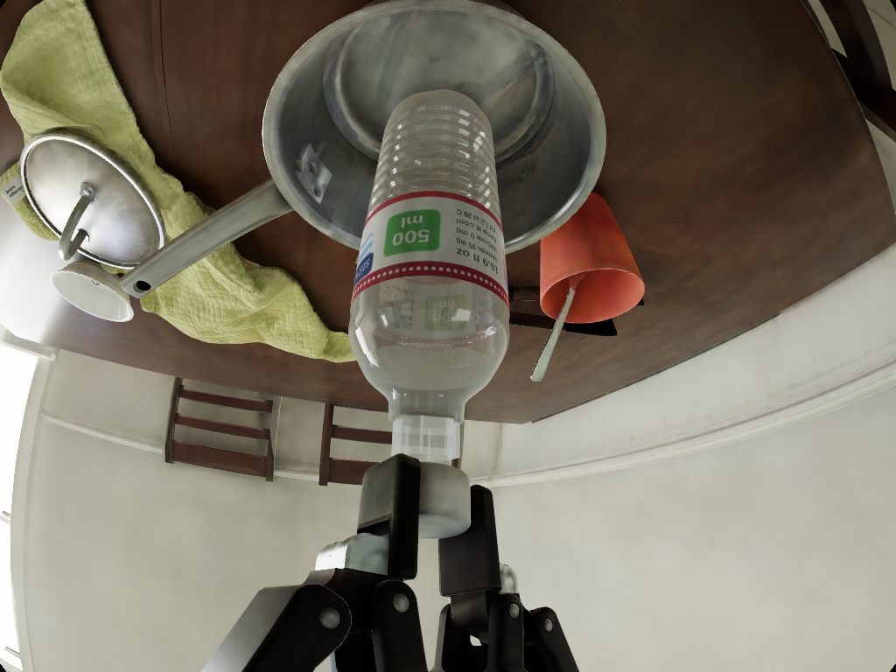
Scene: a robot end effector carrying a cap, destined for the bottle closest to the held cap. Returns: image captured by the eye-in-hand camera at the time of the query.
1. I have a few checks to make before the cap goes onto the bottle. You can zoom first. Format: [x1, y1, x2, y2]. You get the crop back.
[360, 420, 500, 560]
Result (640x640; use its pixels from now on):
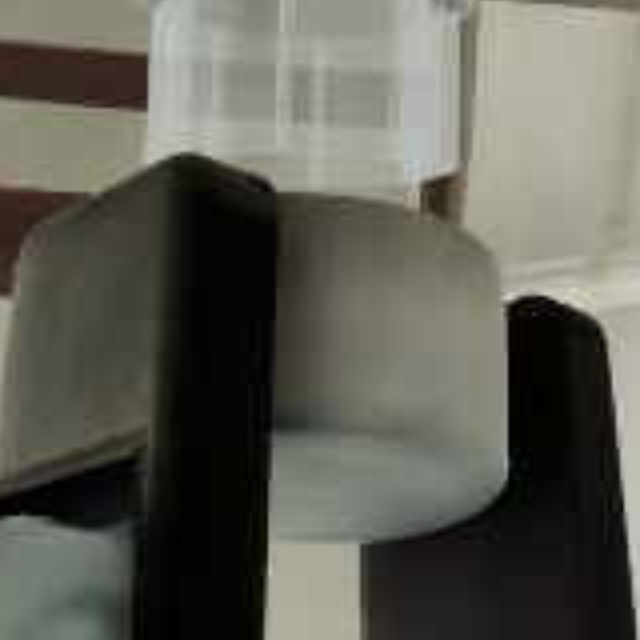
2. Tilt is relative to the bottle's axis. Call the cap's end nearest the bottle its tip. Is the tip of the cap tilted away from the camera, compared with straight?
Yes
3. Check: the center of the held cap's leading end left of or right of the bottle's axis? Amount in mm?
Right, 0.3 mm
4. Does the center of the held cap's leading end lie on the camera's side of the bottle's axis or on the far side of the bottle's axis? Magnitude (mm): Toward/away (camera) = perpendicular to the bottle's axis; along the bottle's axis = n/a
Can't tell exactly from this view: probably between 15.0 mm to the camera's side and 3.0 mm to the camera's side. I'd look again from closer, or from another side.
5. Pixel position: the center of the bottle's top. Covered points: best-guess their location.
(299, 169)
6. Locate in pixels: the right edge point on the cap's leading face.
(503, 284)
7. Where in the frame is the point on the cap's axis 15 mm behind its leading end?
(296, 471)
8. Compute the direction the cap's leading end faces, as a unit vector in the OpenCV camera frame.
[-0.01, -0.69, 0.72]
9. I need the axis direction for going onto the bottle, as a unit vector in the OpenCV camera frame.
[0.01, -0.91, 0.42]
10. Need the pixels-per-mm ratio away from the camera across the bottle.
1.4
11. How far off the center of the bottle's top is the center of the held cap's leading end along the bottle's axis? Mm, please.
9.3 mm
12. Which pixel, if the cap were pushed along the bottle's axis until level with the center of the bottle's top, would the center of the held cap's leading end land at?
(303, 157)
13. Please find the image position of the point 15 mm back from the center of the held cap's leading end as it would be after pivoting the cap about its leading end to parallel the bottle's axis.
(295, 481)
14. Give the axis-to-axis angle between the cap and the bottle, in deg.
21°
